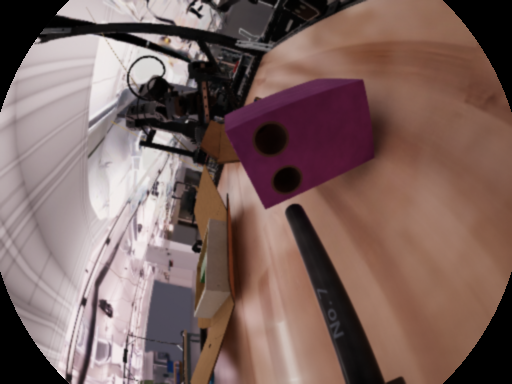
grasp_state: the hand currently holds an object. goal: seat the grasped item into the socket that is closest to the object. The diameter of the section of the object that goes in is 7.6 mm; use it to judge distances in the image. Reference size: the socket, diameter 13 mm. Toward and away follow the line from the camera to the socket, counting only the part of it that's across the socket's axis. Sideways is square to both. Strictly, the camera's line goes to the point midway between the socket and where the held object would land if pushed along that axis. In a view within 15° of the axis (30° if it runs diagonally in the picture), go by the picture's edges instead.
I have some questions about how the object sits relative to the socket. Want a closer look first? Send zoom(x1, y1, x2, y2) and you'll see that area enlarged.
zoom(190, 140, 340, 290)
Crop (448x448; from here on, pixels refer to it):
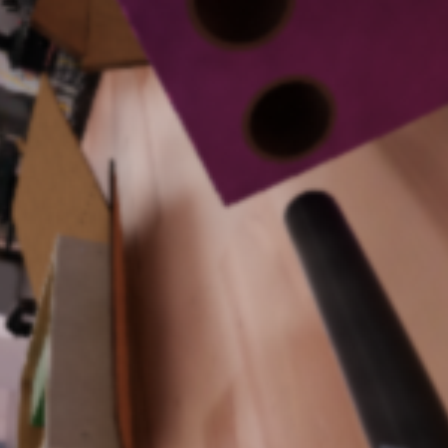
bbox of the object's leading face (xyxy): [280, 183, 331, 225]
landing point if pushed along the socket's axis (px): x=269, y=137
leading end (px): x=306, y=204
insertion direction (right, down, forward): [-0.16, -0.52, 0.84]
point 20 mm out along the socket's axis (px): x=339, y=197
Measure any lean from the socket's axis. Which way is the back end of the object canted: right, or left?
It's canted left.
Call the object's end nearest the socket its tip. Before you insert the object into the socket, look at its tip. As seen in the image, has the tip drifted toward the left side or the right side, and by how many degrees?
The right side, 2 degrees
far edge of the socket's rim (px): x=307, y=150
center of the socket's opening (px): x=290, y=120
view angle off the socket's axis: 34 degrees
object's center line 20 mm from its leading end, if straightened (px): x=366, y=320
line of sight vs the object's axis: 42 degrees
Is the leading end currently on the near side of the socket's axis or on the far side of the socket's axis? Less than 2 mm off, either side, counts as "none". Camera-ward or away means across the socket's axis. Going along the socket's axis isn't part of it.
none
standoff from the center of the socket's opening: 17 mm
